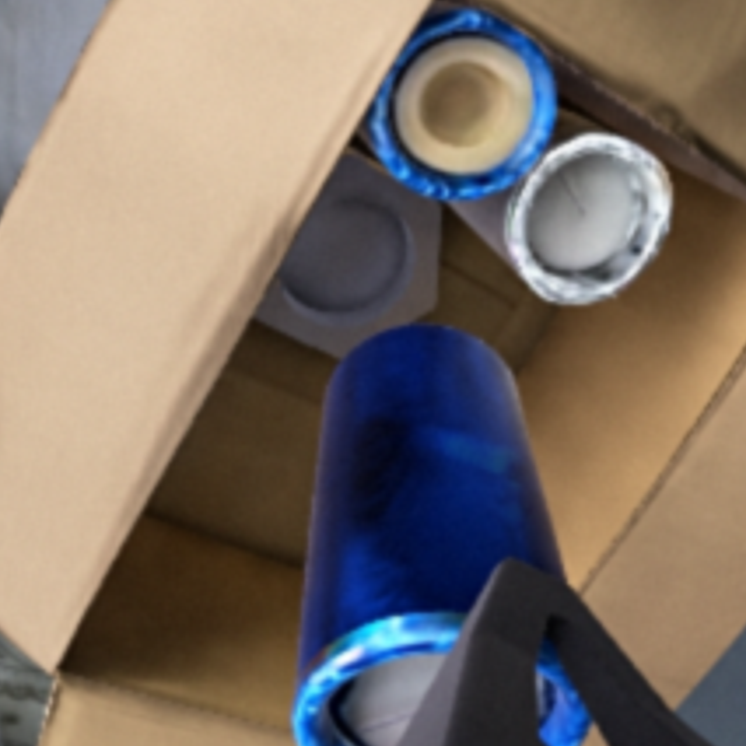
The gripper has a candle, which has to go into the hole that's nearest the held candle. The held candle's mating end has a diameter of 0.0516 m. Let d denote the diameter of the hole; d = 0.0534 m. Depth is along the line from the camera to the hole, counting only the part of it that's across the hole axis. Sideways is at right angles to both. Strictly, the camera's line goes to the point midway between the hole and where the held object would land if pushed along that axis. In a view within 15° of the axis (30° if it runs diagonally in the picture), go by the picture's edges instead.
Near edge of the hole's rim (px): (315, 201)
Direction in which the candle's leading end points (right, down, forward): [-0.07, -0.32, 0.95]
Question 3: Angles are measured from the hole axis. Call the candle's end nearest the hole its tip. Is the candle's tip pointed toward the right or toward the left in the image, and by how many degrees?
Toward the right, 13°
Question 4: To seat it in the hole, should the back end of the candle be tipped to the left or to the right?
right
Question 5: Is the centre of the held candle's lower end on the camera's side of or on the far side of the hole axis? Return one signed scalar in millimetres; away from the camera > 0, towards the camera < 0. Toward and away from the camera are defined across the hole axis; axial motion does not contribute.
2.0
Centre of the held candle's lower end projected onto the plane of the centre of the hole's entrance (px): (346, 267)
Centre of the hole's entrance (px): (346, 262)
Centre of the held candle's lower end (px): (421, 406)
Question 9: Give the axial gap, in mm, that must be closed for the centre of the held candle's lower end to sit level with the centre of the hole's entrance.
Hard to tell at this size: about 85 to 119 mm. A closer look would help.
